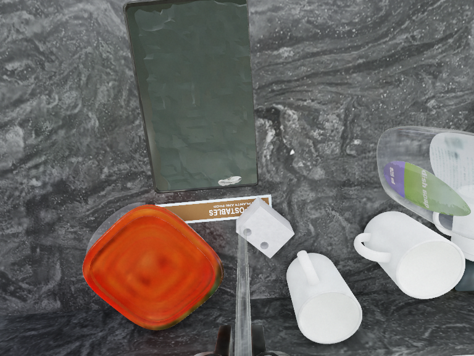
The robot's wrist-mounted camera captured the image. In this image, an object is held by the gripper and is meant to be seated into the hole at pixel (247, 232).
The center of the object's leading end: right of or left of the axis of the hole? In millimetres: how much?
Left, 6.0 mm

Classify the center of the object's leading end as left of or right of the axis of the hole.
Left

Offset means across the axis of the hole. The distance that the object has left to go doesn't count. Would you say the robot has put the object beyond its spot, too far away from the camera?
No

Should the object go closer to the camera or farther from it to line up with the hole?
Farther

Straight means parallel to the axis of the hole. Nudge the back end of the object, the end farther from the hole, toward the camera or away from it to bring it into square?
Away from it

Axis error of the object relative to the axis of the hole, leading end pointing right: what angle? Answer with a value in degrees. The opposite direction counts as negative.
1

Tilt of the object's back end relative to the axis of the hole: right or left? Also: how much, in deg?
Left, 1°
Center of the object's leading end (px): (242, 227)
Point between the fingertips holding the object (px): (243, 342)
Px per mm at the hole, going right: 0.8
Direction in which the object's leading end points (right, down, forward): [0.02, -0.17, 0.99]

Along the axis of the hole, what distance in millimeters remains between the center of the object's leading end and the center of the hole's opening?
Unclear at this size: roughly 0 to 33 mm. A closer look would help.
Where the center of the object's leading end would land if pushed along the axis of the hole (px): (242, 226)
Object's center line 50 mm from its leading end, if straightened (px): (243, 248)
